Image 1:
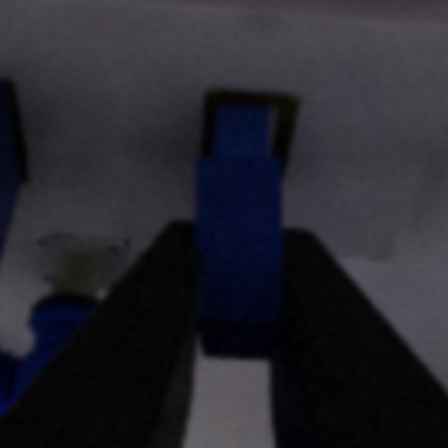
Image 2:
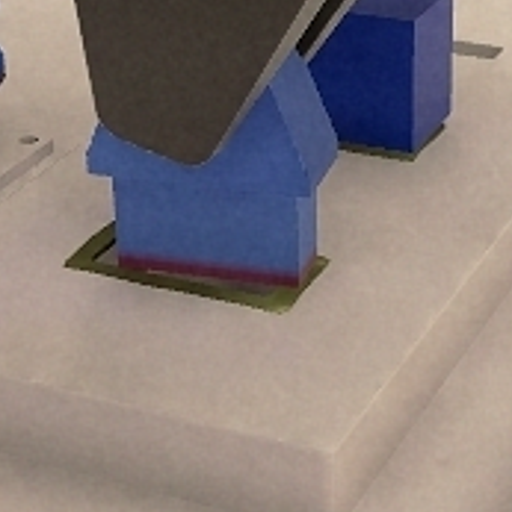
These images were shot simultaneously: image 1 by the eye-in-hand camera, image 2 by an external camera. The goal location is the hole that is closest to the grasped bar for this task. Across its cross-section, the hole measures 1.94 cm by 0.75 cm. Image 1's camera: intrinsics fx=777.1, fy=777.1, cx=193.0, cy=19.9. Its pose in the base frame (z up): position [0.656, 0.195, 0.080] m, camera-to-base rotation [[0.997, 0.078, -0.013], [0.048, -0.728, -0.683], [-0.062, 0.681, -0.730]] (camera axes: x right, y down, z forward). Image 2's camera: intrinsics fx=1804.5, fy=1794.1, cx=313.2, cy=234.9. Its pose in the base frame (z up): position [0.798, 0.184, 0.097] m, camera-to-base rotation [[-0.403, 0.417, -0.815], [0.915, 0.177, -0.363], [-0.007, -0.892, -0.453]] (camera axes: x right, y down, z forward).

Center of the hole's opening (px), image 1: x=244, y=152
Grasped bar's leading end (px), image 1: x=245, y=143
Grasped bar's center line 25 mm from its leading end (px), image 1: x=240, y=330
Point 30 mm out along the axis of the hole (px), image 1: x=240, y=381
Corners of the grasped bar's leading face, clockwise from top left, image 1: x=217, y=98, x=268, y=98, x=271, y=183, x=225, y=182
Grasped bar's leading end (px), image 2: x=218, y=262
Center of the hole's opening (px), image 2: x=194, y=261
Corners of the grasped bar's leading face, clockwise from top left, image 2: x=141, y=237, x=317, y=258, x=298, y=288, x=117, y=266
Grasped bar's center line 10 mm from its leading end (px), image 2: x=213, y=167
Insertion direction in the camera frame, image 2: [0.01, 0.89, 0.45]
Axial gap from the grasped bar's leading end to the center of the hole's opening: 0.5 mm
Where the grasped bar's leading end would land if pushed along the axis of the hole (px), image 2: x=218, y=266
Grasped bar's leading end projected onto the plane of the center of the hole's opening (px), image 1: x=245, y=140
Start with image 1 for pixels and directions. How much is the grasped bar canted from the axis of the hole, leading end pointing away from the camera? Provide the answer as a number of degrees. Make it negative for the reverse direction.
-1
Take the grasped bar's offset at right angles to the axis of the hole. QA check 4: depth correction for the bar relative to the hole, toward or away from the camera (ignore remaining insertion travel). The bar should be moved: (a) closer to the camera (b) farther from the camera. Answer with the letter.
b
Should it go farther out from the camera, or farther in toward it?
Farther out from the camera, 2.5 mm.
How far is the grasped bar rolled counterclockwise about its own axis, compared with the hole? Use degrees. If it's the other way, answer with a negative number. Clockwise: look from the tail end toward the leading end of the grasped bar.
8
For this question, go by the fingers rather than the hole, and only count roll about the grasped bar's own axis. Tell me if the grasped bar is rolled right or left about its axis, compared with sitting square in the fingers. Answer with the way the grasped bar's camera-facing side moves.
Left
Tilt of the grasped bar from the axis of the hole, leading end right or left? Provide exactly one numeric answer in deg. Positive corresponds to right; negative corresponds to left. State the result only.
1
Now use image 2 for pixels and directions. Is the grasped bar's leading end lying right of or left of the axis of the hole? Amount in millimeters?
Right, 2.3 mm
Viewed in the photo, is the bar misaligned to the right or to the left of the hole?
Right
